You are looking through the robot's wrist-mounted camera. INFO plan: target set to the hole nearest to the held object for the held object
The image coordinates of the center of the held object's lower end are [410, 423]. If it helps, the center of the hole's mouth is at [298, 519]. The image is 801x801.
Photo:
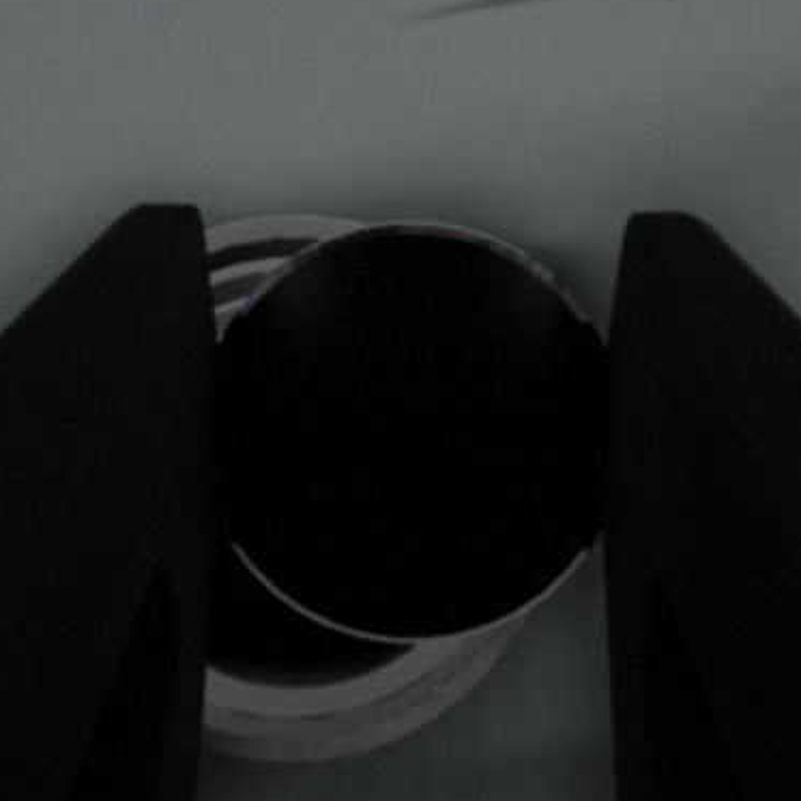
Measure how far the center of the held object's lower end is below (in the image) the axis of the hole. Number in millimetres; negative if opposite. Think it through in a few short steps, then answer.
Leading end at [410, 423], hole at [298, 519]
Gap along the axis ≈ 2.3 mm
Pushed straight in, it lands at [406, 413]
Its miss has a component of 104.3 px toward the top of the picture
Scale that way ≈ 19.47 px/mm
Offset = 104.3 / 19.47 = 5.4 mm
Answer: -5.4

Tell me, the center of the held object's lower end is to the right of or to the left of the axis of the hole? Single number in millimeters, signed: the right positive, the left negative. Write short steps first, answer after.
Leading end at [410, 423], hole at [298, 519]
Gap along the axis ≈ 2.3 mm
Pushed straight in, it lands at [406, 413]
Its miss has a component of 108.1 px to the right
Scale that way ≈ 19.79 px/mm
Offset = 108.1 / 19.79 = 5.5 mm
Answer: 5.5

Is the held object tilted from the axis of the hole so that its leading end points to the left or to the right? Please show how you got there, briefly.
Leading end at [410, 423]
10 mm back along its center line: [409, 476]
If it were straight, that would be at [435, 476]
The difference has a component of 25.3 px to the left
At about 23.78 px/mm, that's 25.3 / 23.78 = 1.1 mm
Its back end leans asin(1.1 / 10) = 6° that way, so its leading end points to the right
Answer: right

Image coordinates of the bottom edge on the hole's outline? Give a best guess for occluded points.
[299, 735]

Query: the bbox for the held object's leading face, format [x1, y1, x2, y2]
[207, 219, 616, 621]

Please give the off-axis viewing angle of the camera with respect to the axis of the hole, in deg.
17°

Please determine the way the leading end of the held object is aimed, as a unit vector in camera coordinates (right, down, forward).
[0.03, -0.08, 1.00]
